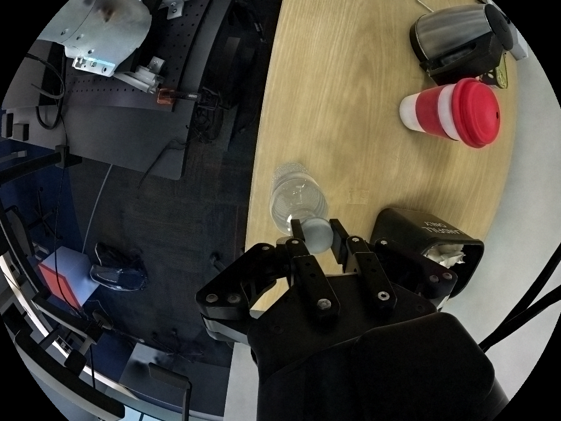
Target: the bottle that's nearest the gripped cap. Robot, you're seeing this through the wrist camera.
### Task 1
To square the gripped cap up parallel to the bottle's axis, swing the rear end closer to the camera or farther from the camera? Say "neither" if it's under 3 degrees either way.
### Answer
neither

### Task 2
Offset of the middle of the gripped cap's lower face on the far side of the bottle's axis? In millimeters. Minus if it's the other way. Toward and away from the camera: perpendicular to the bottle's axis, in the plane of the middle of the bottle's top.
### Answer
-1
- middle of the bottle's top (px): (303, 225)
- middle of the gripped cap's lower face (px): (314, 232)
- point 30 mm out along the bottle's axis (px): (308, 242)
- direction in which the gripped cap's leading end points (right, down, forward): [-0.02, -0.37, 0.93]
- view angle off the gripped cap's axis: 30 degrees
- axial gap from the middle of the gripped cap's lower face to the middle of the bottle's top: 19 mm
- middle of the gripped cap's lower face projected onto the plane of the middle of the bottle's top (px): (311, 222)
